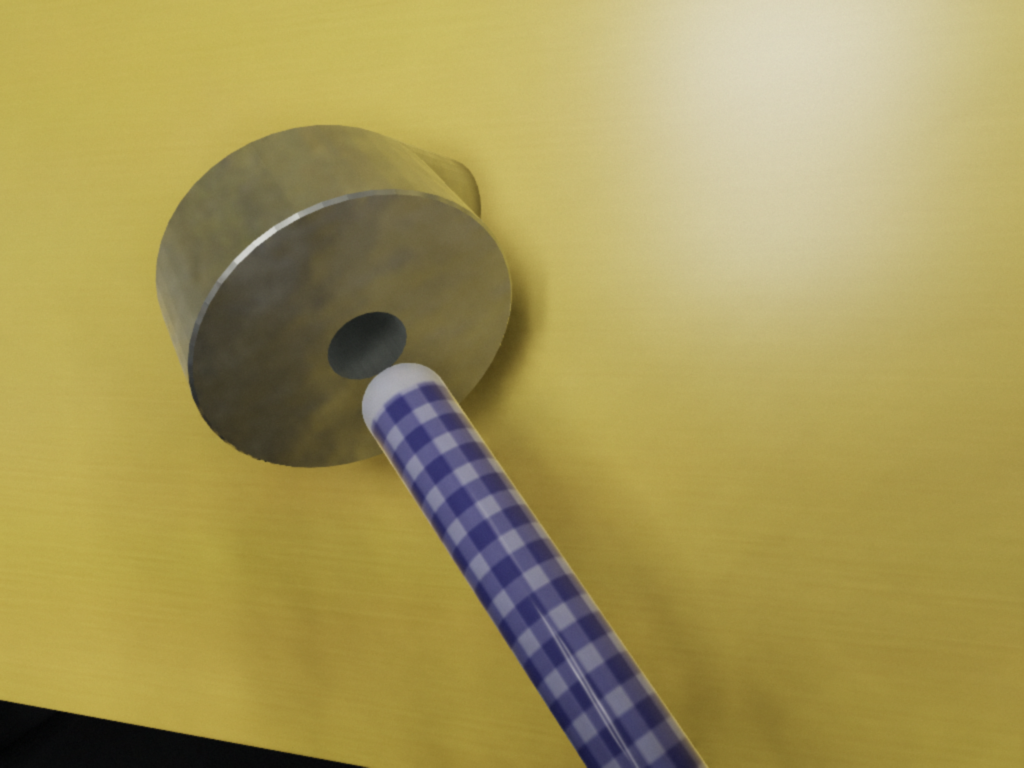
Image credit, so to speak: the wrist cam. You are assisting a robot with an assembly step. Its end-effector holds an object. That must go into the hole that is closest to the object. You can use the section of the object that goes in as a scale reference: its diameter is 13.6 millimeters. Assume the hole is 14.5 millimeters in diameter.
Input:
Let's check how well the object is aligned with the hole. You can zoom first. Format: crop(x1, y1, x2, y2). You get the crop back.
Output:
crop(140, 200, 590, 650)
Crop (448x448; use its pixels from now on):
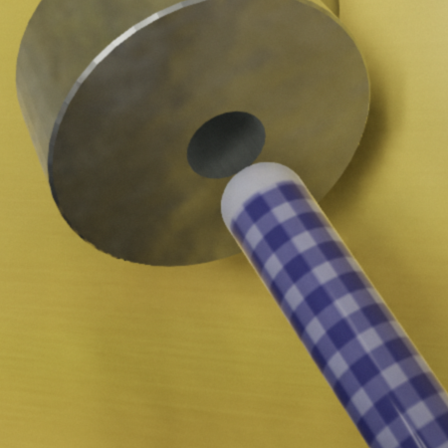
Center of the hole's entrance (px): (227, 146)
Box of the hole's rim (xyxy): [186, 111, 265, 178]
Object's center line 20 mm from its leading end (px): (308, 270)
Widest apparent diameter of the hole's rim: 84 px
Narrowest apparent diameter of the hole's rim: 60 px
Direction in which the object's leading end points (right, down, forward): [-0.53, -0.70, 0.48]
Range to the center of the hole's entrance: 13.0 cm
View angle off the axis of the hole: 44 deg
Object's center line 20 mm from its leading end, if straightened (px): (302, 261)
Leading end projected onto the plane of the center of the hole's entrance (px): (218, 132)

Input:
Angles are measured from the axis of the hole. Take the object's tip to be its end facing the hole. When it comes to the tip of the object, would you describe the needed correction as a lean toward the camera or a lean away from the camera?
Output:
Away

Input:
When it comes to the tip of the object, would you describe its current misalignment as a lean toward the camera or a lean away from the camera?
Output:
Toward

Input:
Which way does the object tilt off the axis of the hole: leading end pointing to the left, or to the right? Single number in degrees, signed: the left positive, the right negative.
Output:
0

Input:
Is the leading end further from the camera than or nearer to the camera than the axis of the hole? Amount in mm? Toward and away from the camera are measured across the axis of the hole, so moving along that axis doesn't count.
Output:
Nearer, 3.6 mm

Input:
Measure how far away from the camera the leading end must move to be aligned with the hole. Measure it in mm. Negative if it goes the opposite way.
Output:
+3.6
